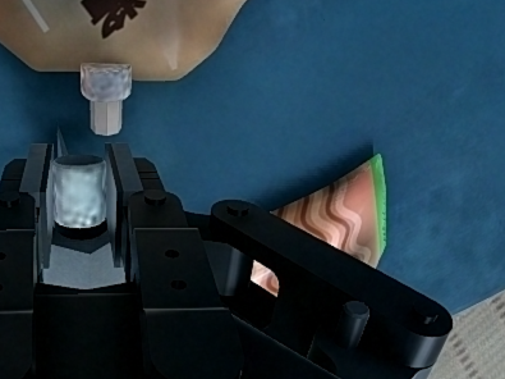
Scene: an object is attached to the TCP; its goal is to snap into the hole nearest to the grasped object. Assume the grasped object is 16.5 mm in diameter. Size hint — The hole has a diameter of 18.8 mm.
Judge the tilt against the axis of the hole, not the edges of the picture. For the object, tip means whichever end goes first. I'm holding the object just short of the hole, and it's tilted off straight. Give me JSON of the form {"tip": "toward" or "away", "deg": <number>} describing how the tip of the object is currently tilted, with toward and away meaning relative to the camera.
{"tip": "toward", "deg": 21}
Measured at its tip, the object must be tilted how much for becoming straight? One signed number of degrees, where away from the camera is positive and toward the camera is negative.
+21°
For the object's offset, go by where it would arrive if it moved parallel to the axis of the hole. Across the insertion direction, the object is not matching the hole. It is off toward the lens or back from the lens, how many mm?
Toward the lens, 5.9 mm.
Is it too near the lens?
Yes
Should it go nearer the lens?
No
